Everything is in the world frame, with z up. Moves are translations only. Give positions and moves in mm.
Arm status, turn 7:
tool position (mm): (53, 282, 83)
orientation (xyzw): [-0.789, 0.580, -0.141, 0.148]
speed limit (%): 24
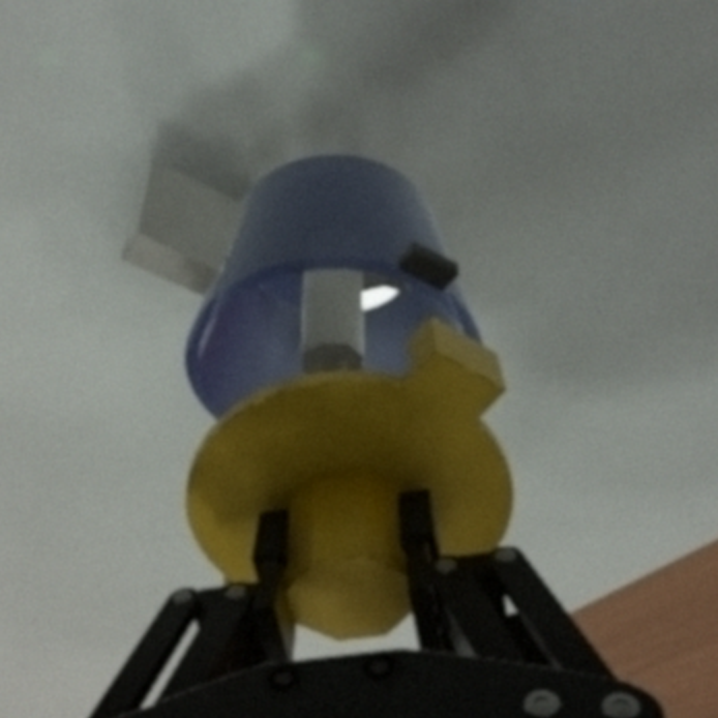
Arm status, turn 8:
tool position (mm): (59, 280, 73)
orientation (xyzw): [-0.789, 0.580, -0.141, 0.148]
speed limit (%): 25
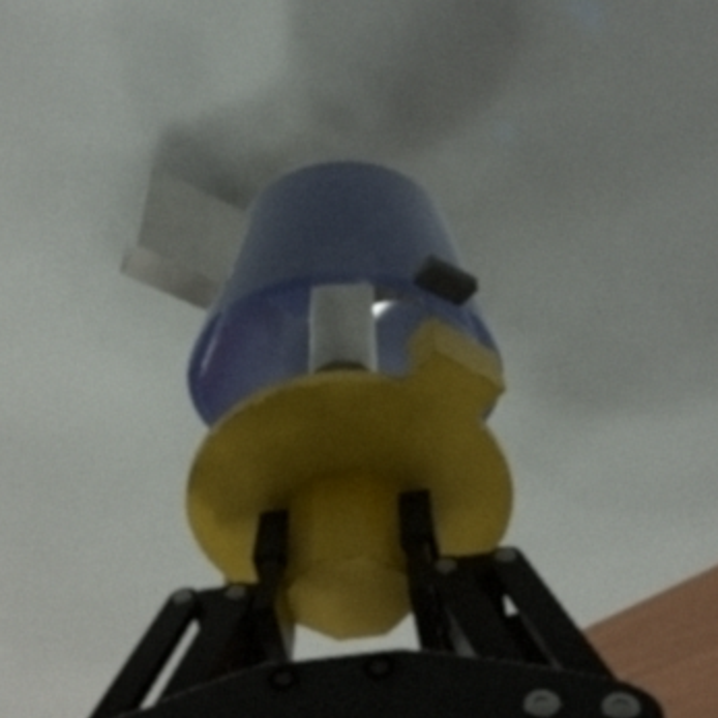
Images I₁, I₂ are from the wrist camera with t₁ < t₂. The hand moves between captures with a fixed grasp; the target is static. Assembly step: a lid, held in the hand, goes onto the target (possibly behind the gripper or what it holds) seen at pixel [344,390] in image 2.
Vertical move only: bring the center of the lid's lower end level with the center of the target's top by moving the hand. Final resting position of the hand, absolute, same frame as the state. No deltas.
(59, 280, 62)
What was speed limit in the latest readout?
25%
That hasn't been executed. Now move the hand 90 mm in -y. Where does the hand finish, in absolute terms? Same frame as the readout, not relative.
(59, 190, 73)
